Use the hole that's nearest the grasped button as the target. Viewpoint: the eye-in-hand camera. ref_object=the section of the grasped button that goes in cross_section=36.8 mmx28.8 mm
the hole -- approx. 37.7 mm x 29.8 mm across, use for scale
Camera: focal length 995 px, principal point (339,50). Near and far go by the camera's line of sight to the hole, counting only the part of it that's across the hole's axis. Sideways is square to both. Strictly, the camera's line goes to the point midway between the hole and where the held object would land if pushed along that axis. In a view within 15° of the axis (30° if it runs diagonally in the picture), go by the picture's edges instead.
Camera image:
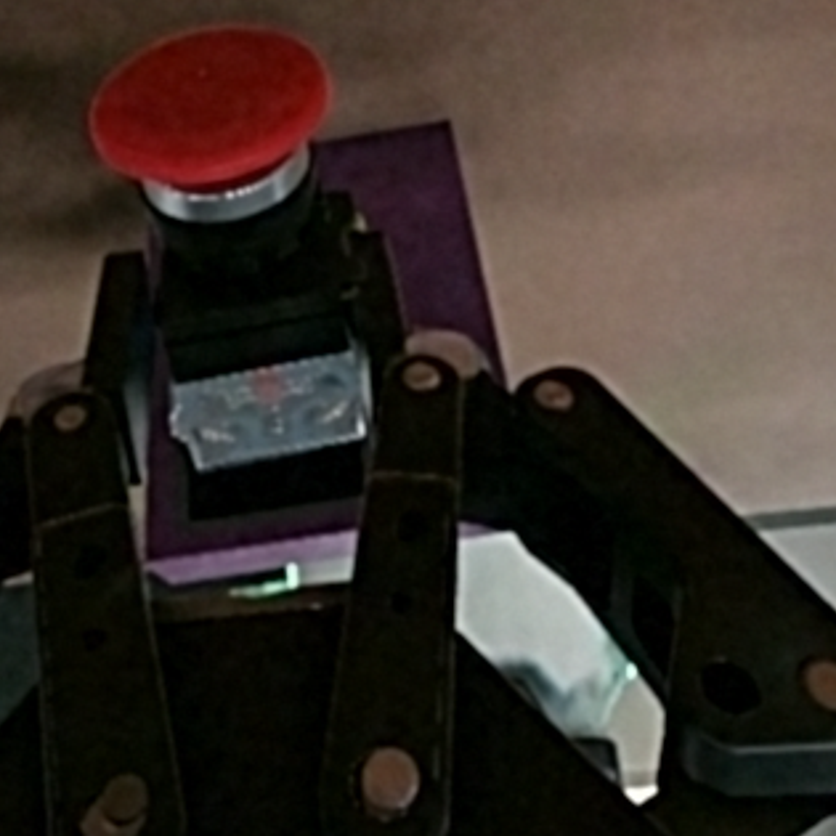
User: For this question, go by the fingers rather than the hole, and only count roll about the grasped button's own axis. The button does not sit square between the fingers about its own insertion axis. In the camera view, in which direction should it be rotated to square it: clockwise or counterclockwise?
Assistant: Clockwise
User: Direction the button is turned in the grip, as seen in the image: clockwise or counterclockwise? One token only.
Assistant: counterclockwise
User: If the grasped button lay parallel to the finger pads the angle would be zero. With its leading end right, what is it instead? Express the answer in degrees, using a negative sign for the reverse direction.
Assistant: +5
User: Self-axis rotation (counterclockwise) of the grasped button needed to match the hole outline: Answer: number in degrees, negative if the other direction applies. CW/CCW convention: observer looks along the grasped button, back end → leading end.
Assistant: -5
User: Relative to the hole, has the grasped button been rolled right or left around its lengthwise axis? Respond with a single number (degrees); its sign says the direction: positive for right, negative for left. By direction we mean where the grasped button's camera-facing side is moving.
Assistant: +5
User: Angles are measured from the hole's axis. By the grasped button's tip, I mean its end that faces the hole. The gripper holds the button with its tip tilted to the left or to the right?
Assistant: The tip is tilted to the left.
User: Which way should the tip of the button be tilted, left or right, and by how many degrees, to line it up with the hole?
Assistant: Right, 12 degrees
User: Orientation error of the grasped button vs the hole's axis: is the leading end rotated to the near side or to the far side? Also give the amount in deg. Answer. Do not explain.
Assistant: 17° to the near side
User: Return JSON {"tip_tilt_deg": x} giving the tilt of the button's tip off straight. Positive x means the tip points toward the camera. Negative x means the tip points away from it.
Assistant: {"tip_tilt_deg": 17}
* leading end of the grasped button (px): (276,400)
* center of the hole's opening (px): (272,435)
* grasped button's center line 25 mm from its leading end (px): (257,313)
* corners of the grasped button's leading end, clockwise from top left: (195,361), (342,332), (365,444), (199,478)
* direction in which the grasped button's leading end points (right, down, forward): [0.11, 0.84, 0.52]
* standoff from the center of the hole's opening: 19 mm
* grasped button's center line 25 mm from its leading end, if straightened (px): (250,356)
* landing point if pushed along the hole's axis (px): (292,429)
